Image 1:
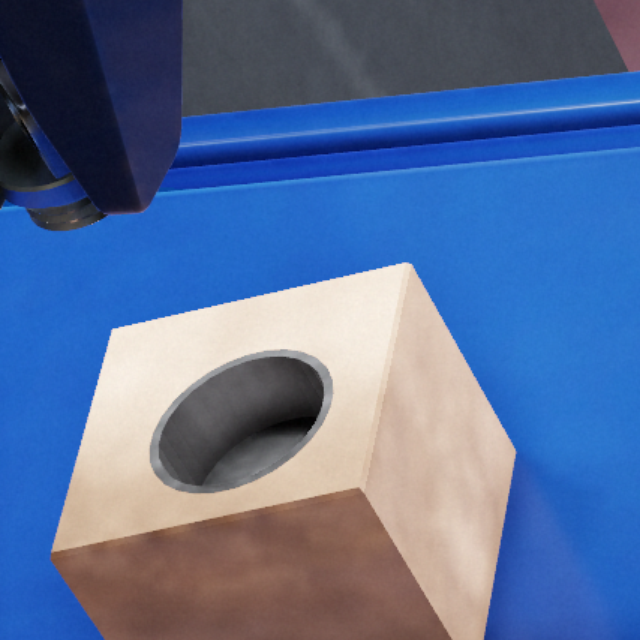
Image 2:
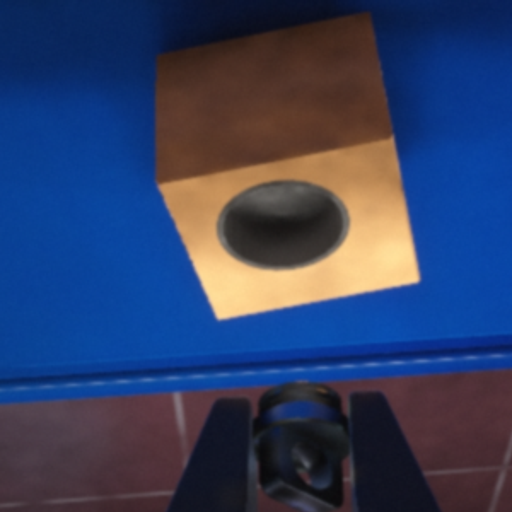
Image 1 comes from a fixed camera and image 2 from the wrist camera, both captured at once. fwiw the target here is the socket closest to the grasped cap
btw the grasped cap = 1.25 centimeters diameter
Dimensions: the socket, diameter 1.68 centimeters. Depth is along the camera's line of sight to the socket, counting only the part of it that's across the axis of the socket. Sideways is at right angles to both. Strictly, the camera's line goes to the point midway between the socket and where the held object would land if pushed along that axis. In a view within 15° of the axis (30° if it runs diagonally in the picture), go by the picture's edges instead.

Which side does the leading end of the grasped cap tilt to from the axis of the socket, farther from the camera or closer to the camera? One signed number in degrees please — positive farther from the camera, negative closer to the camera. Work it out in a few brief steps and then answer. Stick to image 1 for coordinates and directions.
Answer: If it were straight, the grasped cap would be seen about 58° from end-on
It's seen about 56° from end-on
Its back end leans 58 - 56 = 2° closer to the camera, so its leading end points farther from the camera
=> 2
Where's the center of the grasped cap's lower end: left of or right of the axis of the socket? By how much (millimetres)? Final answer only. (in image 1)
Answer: 1.3 mm left
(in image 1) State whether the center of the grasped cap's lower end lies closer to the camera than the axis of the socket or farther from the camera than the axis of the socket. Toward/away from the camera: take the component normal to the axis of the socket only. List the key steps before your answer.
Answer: Image 1: leading end at [84, 194], socket at [241, 420]
Image 2: leading end at [300, 402], socket at [283, 227]
Let g be the gap along the axis, d the offset away from image 1's camera, and s the offset to the right in image 1
s ≈ -1.3 mm
In image 1 it looks 24.0 mm out along the axis: 0.81 g + 0.58 d = 24.0
In image 2 it looks 0.1 mm across the axis (right is positive): 0.63 d - 0.78 s = 0.1
Solving: g = 30.7 mm, d = -1.5 mm
=> closer
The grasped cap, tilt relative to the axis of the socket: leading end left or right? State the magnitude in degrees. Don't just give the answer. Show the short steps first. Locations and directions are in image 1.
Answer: Leading end at [84, 194]
10 mm back along its center line: [37, 108]
If it were straight, that would be at [31, 109]
The difference has a component of 5.8 px right
At about 11.66 px/mm, that's 5.8 / 11.66 = 0.5 mm
Its back end leans asin(0.5 / 10) = 3° that way, so its leading end points left
=> 3 degrees left
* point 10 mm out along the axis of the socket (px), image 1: [194, 344]
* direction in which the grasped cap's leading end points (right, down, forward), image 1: [0.26, 0.68, 0.69]
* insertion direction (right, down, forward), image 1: [0.32, 0.67, 0.67]
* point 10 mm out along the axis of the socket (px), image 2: [288, 282]
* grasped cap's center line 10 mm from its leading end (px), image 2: [301, 475]
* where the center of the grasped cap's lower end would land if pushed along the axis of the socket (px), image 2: [283, 218]
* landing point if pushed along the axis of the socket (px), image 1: [233, 435]
